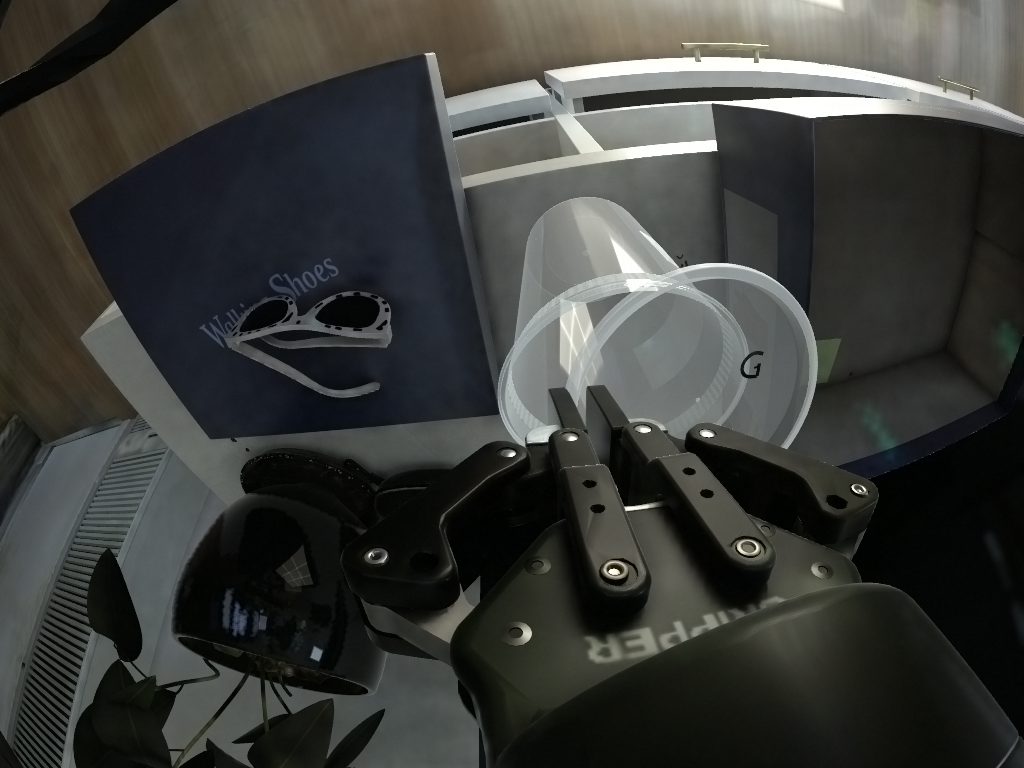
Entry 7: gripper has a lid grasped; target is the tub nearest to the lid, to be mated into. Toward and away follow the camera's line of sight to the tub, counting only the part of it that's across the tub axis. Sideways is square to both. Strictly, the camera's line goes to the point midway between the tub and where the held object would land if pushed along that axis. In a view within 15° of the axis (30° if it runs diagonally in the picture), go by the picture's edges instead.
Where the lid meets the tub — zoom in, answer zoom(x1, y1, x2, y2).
zoom(390, 100, 910, 620)
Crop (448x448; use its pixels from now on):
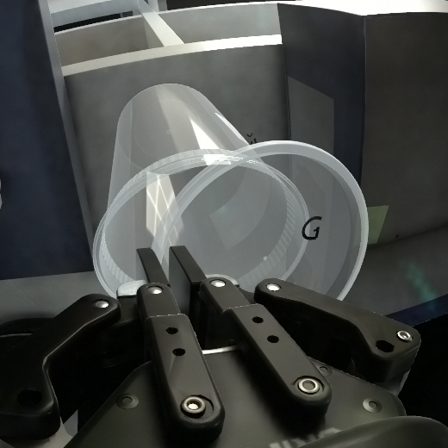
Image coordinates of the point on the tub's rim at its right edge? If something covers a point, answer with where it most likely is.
[303, 218]
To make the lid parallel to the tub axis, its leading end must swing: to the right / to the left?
right
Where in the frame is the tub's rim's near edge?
[168, 174]
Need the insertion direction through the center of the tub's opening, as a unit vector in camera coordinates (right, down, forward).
[-0.02, -0.68, 0.73]
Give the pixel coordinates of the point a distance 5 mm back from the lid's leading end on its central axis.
[268, 262]
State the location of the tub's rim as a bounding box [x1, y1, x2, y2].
[99, 164, 303, 317]
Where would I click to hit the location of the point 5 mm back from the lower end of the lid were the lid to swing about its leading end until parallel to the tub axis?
[267, 265]
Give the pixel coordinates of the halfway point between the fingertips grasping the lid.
[159, 267]
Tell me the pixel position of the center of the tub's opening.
[205, 255]
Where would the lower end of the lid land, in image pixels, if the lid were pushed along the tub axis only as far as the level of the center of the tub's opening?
[254, 234]
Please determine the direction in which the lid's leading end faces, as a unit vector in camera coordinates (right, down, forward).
[-0.05, -0.46, 0.89]
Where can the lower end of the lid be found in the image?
[264, 257]
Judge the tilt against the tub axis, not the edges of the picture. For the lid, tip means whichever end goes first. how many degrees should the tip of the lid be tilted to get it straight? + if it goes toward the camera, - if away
+13.1°
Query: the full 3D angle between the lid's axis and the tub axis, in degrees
15.7°
